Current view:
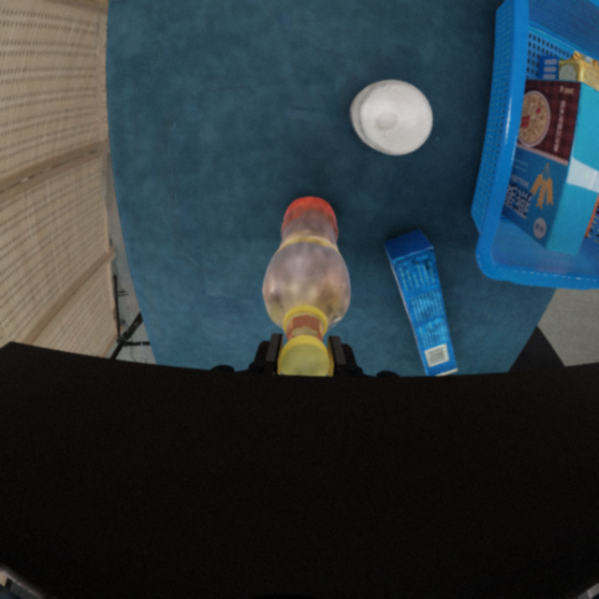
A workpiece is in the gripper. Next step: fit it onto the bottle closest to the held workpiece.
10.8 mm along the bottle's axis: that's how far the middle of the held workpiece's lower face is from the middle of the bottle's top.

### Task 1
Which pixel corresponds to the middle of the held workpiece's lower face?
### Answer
[304, 355]

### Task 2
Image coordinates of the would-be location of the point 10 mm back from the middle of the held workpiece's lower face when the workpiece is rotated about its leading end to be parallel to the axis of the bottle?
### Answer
[304, 367]

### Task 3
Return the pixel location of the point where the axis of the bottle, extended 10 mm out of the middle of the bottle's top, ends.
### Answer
[303, 349]

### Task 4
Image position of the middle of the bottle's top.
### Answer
[304, 338]

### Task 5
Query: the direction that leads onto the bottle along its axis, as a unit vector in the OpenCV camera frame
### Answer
[0.05, -0.58, 0.81]

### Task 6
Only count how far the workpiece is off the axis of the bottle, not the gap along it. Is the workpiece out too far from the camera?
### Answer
Yes

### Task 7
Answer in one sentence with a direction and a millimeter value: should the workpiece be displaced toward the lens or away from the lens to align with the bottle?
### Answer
It should be displaced 4.9 mm toward the lens.

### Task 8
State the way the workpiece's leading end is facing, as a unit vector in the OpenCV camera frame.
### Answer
[0.00, -0.26, 0.96]

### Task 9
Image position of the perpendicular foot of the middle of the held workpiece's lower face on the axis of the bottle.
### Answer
[303, 350]

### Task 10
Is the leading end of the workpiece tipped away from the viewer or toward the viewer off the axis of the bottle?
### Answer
Away

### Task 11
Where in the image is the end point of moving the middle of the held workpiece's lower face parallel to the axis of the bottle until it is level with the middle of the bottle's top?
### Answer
[305, 344]
